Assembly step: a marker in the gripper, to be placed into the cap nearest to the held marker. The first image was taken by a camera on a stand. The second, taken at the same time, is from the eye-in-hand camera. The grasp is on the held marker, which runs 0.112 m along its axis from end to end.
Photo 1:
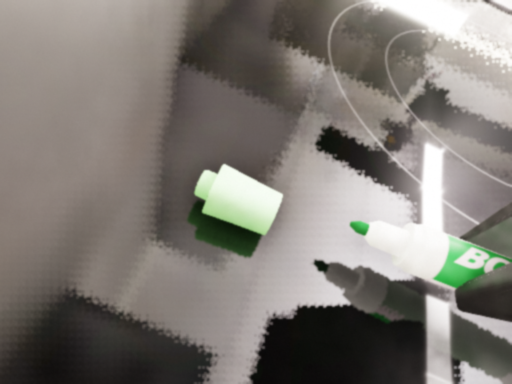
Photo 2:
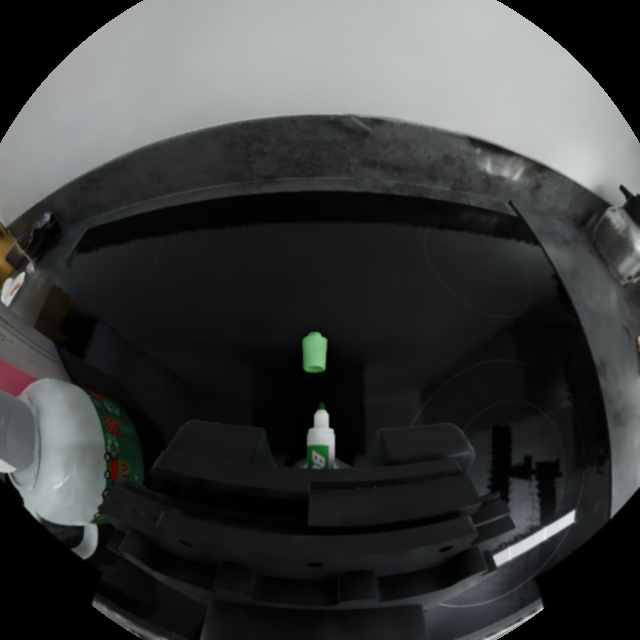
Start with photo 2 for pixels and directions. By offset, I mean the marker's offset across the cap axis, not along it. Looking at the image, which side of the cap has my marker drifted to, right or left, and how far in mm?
Right, 5 mm

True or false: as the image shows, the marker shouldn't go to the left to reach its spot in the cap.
False

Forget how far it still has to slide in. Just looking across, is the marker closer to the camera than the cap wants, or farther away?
closer

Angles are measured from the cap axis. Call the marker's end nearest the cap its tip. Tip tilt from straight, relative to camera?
5.3° away from the camera.
